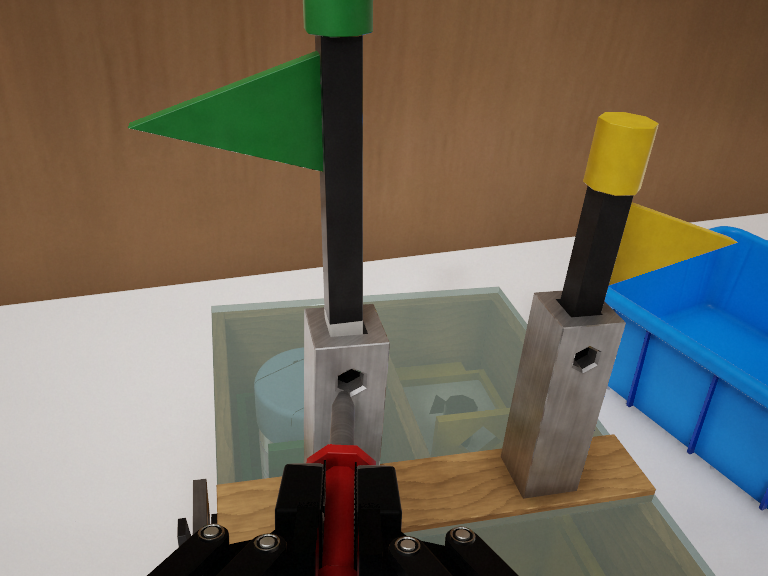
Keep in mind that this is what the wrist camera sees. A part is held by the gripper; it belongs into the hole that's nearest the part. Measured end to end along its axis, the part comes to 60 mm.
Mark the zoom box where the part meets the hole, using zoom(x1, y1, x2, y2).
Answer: zoom(290, 340, 440, 490)
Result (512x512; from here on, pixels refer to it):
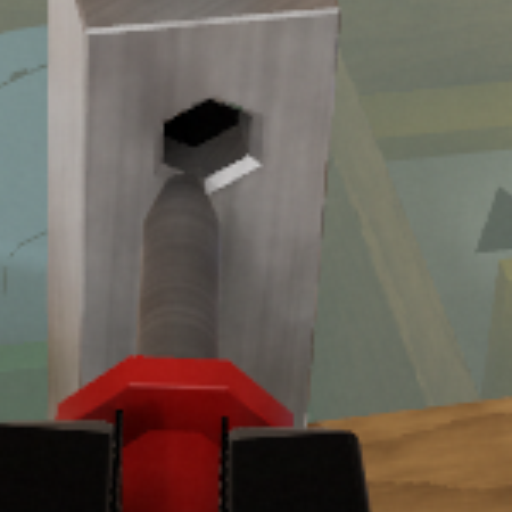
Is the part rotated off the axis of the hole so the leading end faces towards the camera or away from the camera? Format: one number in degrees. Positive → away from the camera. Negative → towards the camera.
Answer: 3
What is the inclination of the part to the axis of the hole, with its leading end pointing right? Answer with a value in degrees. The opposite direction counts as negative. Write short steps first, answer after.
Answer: Leading end at (183, 187)
30 mm back along its center line: (172, 474)
If it were straight, that would be at (263, 468)
The difference has a component of 89.2 px left
At about 14.89 px/mm, that's 89.2 / 14.89 = 6.0 mm
Its back end leans asin(6.0 / 30) = 12° that way, so its leading end points right
Answer: 12
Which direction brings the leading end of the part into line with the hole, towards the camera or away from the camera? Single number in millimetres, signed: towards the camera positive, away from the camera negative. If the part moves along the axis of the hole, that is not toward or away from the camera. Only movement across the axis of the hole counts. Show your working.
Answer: Leading end at (183, 187), hole at (208, 145)
Gap along the axis ≈ 0.9 mm
Pushed straight in, it lands at (181, 180)
Its miss has a component of 26.3 px away from the camera
Scale that way ≈ 9.75 px/mm
Offset = 26.3 / 9.75 = 2.7 mm
Answer: 2.7
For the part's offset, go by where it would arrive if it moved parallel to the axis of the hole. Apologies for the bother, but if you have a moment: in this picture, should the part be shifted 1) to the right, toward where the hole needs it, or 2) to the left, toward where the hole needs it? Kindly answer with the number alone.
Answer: 1
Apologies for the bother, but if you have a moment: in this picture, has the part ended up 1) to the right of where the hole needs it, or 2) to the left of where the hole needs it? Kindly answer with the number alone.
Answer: 2
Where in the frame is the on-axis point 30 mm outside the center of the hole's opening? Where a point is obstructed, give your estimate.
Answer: (292, 419)
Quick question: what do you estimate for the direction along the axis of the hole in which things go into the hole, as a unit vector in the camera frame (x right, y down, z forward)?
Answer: [-0.23, -0.50, 0.83]
